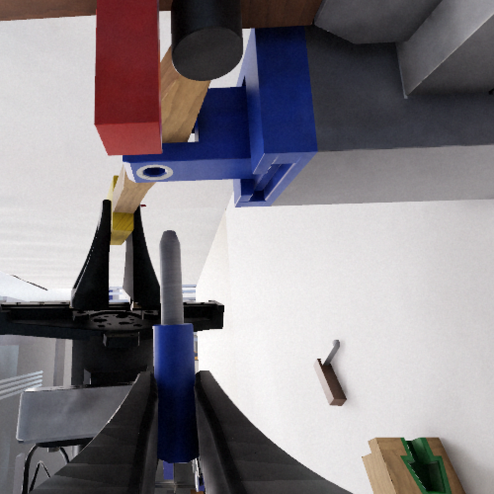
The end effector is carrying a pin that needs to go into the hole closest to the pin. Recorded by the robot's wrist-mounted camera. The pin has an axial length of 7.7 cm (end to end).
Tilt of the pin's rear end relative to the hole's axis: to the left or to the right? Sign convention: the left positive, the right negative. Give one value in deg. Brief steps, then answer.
Leading end at [169, 231]
50 mm back along its center line: [174, 370]
If it were straight, that would be at [174, 370]
The difference has a component of 0.1 px to the right
At about 2.86 px/mm, that's 0.1 / 2.86 = 0.0 mm
Its rear end leans asin(0.0 / 50) = 0° that way
Answer: 0
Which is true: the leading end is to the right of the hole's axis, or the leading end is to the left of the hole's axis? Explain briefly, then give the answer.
Leading end at [169, 231], hole at [154, 172]
Gap along the axis ≈ 26.5 mm
Pushed straight in, it lands at [166, 165]
Its miss has a component of 12.3 px to the right
Scale that way ≈ 2.5 px/mm
Offset = 12.3 / 2.5 = 4.9 mm
Answer: right
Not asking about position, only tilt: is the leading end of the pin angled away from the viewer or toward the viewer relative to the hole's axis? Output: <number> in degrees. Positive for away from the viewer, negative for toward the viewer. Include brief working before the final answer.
If it were straight, the pin would be seen about 76° from end-on
It's seen about 76° from end-on
Its rear end leans 76 - 76 = 0°
Answer: 0
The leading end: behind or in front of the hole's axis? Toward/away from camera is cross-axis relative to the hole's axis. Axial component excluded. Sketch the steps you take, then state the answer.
Leading end at [169, 231], hole at [154, 172]
Gap along the axis ≈ 26.5 mm
Pushed straight in, it lands at [166, 165]
Its miss has a component of 6.9 px toward the viewer
Scale that way ≈ 1.08 px/mm
Offset = 6.9 / 1.08 = 6.4 mm
Answer: in front
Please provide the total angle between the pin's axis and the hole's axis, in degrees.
0
